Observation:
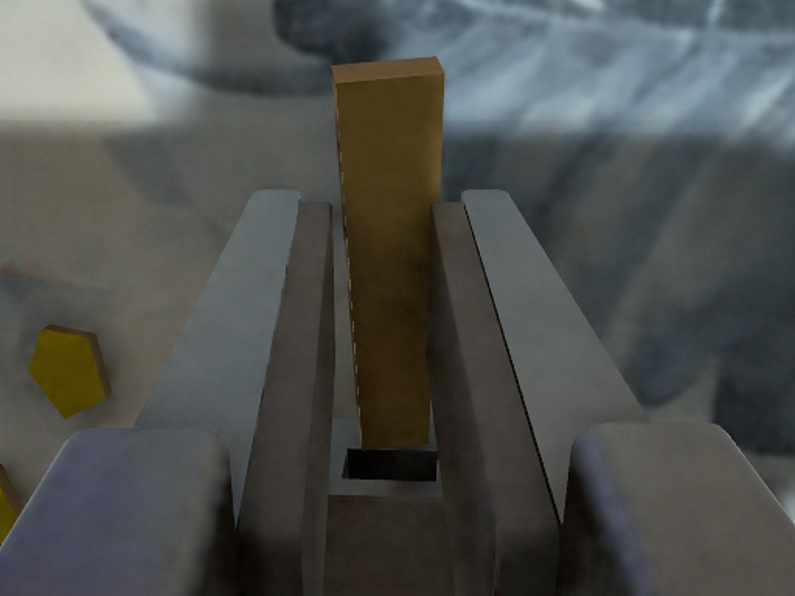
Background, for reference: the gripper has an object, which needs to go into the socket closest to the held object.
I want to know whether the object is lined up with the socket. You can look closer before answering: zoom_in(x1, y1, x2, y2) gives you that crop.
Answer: zoom_in(240, 156, 680, 596)
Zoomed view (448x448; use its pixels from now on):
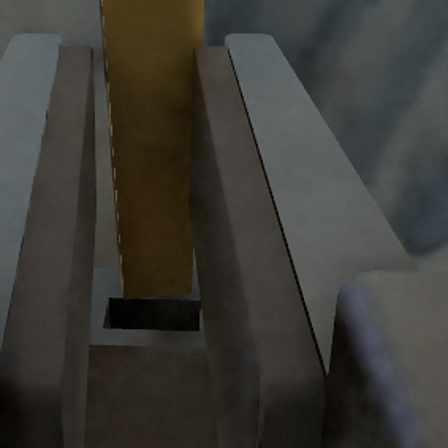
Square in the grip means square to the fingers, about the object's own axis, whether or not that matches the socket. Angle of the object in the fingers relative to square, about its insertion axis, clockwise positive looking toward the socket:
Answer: -8°
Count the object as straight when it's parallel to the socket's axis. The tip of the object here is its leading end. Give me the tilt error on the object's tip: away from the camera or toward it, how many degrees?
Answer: Away from the camera, 11°
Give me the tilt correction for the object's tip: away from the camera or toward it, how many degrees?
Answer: Toward the camera, 11°
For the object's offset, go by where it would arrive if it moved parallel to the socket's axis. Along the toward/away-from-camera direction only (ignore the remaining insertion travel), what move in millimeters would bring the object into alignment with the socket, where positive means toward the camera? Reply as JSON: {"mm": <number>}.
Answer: {"mm": 4.4}
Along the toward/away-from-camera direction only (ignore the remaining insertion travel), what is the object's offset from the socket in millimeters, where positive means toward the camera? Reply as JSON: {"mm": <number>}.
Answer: {"mm": -4.4}
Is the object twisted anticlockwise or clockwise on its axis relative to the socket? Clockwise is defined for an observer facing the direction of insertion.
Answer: Anticlockwise
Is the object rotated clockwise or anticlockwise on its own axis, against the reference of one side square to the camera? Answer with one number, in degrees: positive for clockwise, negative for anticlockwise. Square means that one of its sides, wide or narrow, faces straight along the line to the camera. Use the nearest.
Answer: -9
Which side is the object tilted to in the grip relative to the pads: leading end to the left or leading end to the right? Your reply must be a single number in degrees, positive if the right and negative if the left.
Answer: 1
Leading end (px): [155, 285]
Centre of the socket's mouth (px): [152, 314]
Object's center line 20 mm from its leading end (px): [153, 151]
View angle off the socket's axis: 52°
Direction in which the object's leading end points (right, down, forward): [0.01, 0.78, 0.62]
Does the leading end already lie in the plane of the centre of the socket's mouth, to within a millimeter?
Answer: Yes
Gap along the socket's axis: 0.6 mm
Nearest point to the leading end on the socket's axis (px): [152, 309]
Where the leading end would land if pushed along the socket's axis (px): [155, 290]
